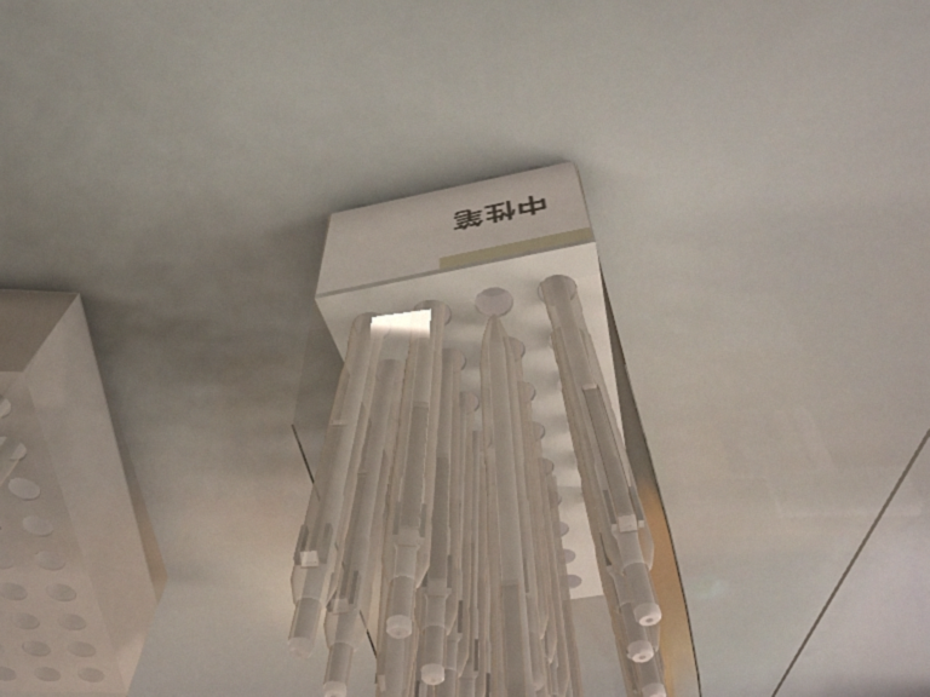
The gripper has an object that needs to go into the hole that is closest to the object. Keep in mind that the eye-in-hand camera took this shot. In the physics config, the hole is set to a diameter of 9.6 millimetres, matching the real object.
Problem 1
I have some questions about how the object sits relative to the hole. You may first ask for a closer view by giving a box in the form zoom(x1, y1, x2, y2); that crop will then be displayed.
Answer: zoom(410, 270, 540, 400)
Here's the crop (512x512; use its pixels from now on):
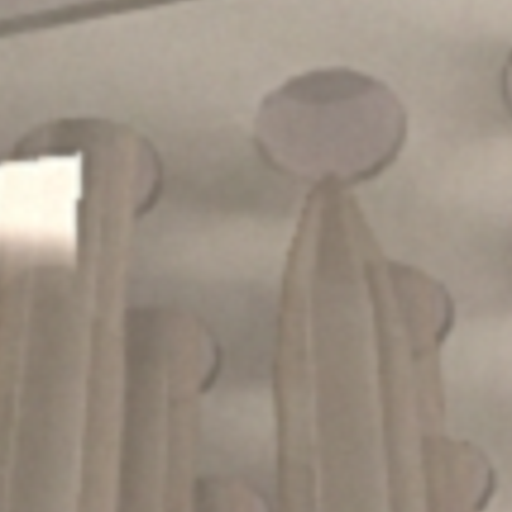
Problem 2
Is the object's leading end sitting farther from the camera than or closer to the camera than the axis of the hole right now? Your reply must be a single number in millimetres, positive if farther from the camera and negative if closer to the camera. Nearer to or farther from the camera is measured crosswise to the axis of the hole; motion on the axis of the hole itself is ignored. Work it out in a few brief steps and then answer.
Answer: Leading end at x=329, y=173, hole at x=330, y=129
Gap along the axis ≈ 1.4 mm
Pushed straight in, it lands at x=328, y=160
Its miss has a component of 30.4 px farther from the camera
Scale that way ≈ 11.33 px/mm
Offset = 30.4 / 11.33 = 2.7 mm
=> 2.7
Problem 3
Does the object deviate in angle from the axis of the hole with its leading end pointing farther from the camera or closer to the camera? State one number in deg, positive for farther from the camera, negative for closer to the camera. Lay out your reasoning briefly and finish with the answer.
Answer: If it were straight, the object would be seen about 39° from end-on
It's seen about 40° from end-on
Its back end leans 40 - 39 = 1° farther from the camera, so its leading end points closer to the camera
=> -1
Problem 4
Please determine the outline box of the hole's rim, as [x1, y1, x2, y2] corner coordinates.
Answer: [260, 73, 400, 183]
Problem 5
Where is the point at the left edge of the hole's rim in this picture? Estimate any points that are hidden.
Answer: x=259, y=135
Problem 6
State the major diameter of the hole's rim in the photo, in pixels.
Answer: 142
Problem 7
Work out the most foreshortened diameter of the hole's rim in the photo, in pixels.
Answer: 109
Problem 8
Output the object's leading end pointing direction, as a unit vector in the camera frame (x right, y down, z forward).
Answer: [-0.02, -0.68, 0.73]
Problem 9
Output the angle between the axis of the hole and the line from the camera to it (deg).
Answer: 38
